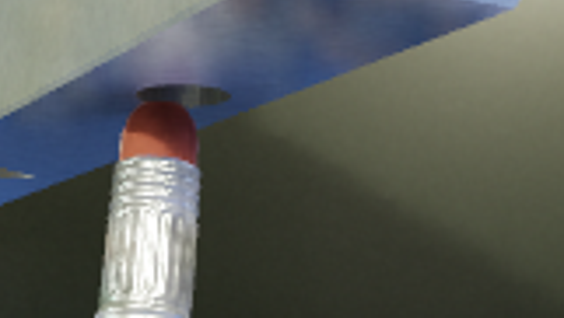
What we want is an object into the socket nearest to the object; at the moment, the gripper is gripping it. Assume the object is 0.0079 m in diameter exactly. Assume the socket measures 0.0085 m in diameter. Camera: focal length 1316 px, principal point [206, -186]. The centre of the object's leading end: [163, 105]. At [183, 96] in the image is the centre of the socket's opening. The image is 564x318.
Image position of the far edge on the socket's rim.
[182, 106]

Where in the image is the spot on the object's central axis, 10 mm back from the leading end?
[153, 216]

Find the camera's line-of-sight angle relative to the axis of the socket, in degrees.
77°

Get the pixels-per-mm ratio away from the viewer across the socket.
2.6

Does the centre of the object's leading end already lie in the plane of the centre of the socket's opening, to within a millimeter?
yes

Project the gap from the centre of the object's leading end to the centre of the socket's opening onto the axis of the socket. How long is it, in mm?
1 mm

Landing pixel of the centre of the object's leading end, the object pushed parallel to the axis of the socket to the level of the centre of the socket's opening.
[163, 97]

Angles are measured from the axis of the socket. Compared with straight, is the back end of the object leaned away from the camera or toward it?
Toward the camera

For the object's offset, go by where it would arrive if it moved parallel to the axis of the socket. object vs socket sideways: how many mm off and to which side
2 mm, left

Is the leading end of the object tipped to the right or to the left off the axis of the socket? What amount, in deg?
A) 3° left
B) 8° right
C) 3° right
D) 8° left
C

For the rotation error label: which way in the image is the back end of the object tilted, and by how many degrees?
Left, 3°
